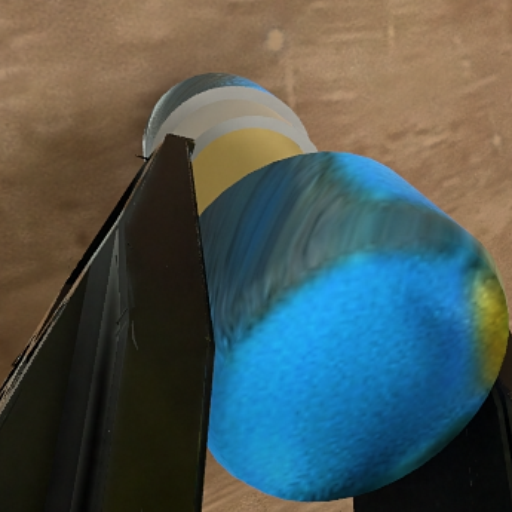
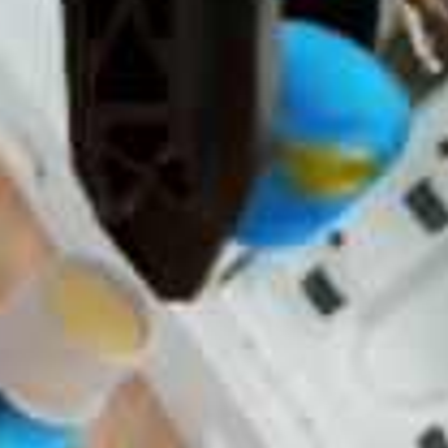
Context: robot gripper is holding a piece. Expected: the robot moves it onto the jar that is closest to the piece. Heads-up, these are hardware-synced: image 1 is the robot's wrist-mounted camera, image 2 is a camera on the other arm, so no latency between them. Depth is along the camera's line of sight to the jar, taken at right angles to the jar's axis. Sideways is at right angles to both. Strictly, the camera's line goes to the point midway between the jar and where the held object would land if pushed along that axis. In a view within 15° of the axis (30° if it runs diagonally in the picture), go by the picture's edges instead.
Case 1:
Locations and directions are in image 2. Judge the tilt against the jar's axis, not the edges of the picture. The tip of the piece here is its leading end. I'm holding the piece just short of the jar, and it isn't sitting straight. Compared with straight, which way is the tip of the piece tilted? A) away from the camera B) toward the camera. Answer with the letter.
A

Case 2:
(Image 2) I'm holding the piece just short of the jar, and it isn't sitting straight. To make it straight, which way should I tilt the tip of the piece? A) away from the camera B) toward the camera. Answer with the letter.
B

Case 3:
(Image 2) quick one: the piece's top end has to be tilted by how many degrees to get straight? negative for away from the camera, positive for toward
-7°

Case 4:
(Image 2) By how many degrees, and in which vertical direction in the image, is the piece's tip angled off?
5° down
